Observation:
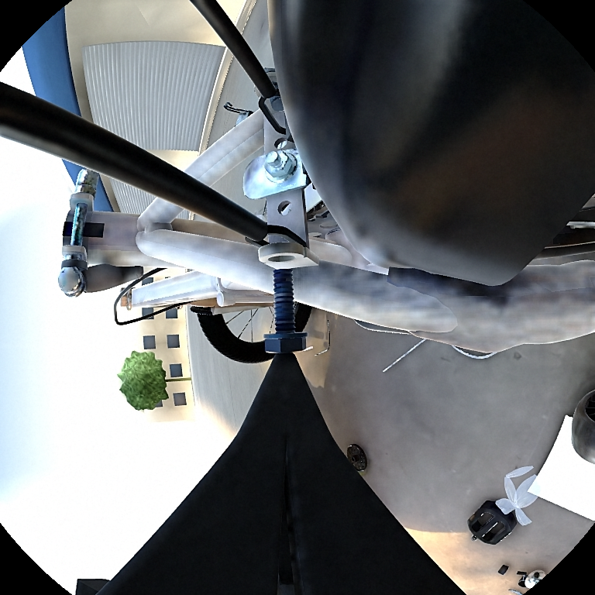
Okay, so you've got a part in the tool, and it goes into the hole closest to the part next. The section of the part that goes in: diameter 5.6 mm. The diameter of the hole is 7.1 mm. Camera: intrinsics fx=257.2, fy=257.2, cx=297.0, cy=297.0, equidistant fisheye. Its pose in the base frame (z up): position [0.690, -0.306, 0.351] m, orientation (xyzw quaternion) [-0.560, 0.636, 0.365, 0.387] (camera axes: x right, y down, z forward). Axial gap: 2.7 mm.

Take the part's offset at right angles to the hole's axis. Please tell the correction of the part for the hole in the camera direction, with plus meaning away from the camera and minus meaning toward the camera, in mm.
-3.2 mm
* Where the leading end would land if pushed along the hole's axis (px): (282, 261)

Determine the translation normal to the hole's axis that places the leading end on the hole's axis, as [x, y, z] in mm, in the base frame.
[0.0, -2.9, 1.4]

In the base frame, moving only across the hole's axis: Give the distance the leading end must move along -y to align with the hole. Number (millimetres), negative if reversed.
2.9
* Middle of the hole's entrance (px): (281, 258)
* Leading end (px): (282, 271)
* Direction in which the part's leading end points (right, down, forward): [-0.05, -0.99, 0.12]
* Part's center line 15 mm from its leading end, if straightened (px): (285, 325)

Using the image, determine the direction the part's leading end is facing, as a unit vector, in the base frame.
[1.00, 0.02, -0.04]

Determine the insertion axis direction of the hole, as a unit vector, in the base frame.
[1.00, 0.00, -0.02]
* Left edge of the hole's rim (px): (268, 259)
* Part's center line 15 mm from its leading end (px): (285, 325)
